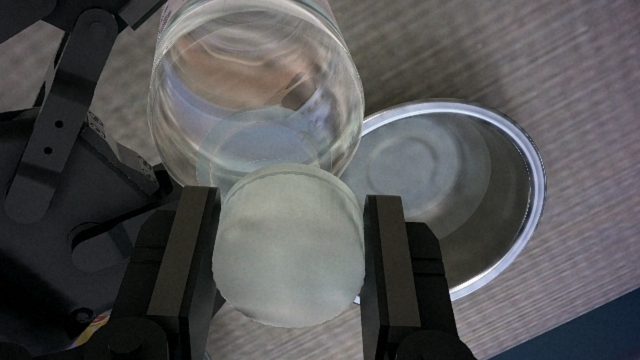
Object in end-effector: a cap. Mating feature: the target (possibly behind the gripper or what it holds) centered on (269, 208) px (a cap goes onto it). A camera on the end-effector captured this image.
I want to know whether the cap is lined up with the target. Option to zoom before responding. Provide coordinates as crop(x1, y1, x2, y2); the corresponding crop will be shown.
crop(140, 60, 440, 360)
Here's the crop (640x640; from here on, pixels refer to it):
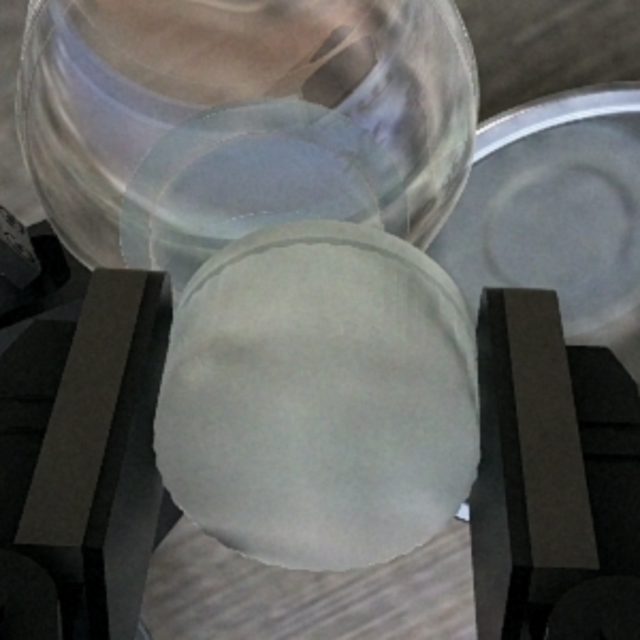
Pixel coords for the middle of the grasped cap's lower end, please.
(323, 351)
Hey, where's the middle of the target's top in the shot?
(277, 316)
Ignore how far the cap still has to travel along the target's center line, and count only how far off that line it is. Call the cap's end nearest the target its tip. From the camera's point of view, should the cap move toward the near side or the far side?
Toward the near side.
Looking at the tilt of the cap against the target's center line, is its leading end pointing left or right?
right
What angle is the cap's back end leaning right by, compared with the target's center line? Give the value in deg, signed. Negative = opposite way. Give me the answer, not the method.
-9
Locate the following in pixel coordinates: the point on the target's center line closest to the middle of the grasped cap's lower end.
(280, 337)
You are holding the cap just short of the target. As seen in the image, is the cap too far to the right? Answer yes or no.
Yes
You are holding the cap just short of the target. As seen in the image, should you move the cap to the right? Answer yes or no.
No
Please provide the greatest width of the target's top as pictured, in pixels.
252 px
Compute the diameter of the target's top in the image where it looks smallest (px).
203 px
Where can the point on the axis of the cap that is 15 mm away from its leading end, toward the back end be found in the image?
(314, 449)
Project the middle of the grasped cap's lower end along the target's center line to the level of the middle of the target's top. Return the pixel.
(320, 331)
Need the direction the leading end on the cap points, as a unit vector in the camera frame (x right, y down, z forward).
[0.02, -0.54, 0.84]
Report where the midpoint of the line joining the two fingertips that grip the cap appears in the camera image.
(321, 394)
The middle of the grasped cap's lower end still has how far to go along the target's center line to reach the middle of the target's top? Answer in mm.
3.5 mm
